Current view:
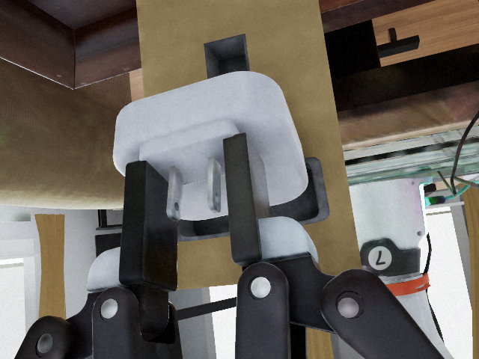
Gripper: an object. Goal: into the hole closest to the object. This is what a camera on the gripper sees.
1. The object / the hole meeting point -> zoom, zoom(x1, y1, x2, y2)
zoom(120, 70, 380, 330)
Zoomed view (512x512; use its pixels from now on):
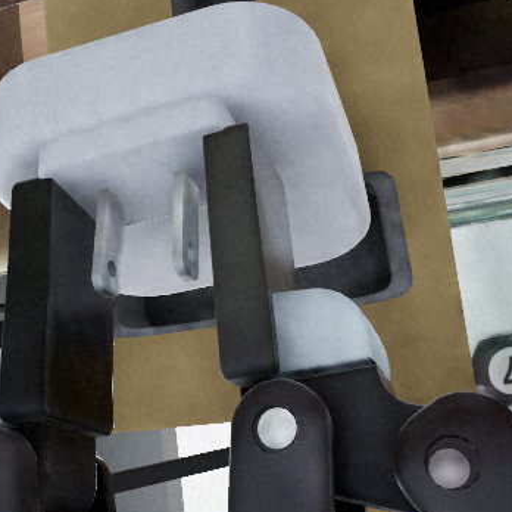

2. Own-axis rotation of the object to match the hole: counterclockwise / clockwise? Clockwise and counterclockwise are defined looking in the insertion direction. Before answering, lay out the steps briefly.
Across its leading end, its midline runs from [147, 257] to [337, 218]
Matched to the hole, that would run from [147, 253] to [337, 222]
So it's rolled about 2° counterclockwise
Final answer: Clockwise

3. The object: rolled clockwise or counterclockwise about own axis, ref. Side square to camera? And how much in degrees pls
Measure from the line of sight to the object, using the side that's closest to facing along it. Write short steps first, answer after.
Across its leading end, its midline runs from [147, 257] to [337, 218]
Square to the camera, that would run from [159, 300] to [318, 177]
So it's rolled about 30° clockwise
Final answer: Clockwise, 30°

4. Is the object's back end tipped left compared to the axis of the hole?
Yes

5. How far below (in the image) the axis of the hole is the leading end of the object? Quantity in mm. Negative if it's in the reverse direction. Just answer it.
-3.5

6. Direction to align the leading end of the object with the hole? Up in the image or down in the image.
Down

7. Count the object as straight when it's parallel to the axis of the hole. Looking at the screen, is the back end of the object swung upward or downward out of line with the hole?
upward

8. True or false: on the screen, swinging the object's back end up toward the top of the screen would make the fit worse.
True
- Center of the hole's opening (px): [243, 258]
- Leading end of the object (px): [239, 238]
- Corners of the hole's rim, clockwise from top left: [108, 222], [376, 179], [394, 297], [118, 331]
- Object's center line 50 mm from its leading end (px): [142, 113]
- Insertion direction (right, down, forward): [0.25, 0.12, 0.96]
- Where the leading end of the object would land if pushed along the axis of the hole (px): [249, 242]
